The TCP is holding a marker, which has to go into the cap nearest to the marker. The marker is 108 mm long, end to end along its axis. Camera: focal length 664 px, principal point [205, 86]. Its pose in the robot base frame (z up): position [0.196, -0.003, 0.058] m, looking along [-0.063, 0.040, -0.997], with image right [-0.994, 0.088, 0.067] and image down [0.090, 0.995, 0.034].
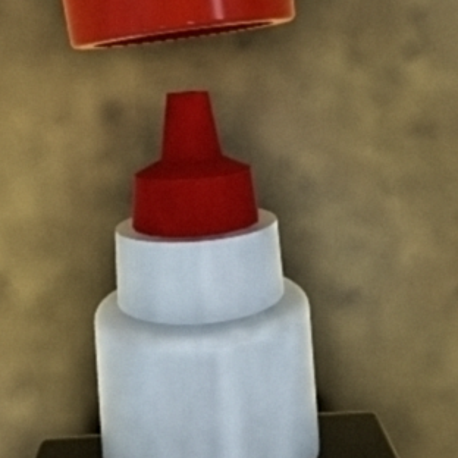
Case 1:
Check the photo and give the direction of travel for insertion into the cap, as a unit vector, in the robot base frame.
[0.05, -1.00, 0.00]
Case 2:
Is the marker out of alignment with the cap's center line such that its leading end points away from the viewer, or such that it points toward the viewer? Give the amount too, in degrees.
away, 1°
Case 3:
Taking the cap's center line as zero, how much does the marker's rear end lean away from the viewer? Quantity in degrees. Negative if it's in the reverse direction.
-1
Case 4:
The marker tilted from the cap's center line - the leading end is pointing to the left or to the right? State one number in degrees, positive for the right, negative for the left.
4
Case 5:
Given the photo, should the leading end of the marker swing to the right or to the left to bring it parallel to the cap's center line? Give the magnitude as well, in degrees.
left, 4°
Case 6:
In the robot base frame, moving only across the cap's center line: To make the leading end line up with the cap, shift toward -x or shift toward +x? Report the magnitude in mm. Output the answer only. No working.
-x, 0.3 mm
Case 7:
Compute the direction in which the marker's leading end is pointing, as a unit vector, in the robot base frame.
[-0.02, -1.00, -0.02]
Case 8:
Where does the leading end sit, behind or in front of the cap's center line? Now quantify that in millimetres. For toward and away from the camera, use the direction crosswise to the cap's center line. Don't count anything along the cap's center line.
Hard to tell from this view: somewhere between 5.0 mm in front and 6.0 mm behind. I'd look again from closer, or from another side.
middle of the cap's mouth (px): [183, 34]
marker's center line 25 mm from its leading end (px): [209, 414]
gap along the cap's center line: 4.3 mm
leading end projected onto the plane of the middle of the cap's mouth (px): [179, 36]
